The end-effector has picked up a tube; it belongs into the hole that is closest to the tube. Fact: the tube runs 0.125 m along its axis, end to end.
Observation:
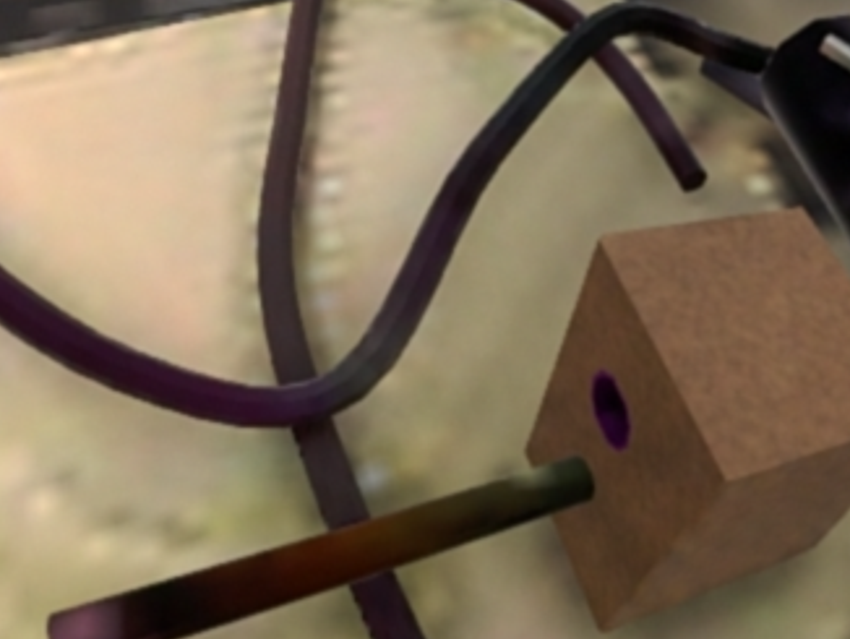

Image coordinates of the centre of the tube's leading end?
(584, 477)
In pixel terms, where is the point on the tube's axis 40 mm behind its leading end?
(141, 607)
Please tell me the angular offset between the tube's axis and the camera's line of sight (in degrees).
69°
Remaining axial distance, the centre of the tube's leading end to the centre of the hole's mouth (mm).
5.4 mm
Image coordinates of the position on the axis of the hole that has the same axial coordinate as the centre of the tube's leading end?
(565, 422)
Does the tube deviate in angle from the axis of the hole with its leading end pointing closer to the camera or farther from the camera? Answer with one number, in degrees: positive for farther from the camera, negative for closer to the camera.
0
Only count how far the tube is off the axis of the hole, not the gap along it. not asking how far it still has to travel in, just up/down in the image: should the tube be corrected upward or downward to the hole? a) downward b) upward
b
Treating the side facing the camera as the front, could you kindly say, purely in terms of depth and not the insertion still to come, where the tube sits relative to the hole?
In front of it
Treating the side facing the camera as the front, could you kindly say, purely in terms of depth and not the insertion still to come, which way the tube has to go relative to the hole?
Toward the back
